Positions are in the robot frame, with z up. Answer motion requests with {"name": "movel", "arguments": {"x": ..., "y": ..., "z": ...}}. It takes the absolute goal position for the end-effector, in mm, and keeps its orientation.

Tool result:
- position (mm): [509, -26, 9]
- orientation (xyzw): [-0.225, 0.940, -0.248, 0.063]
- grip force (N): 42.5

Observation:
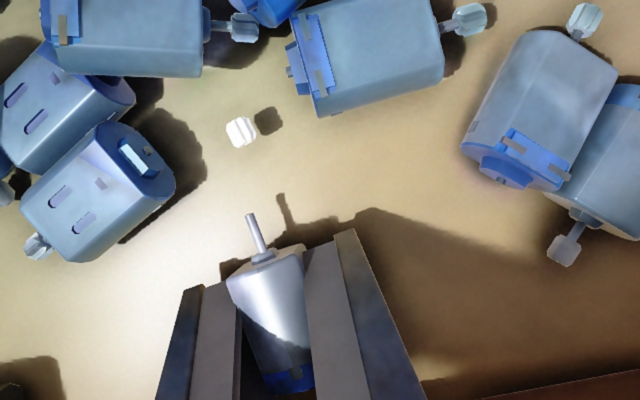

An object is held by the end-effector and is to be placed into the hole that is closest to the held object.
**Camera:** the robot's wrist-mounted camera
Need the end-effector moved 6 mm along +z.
{"name": "movel", "arguments": {"x": 509, "y": -26, "z": 15}}
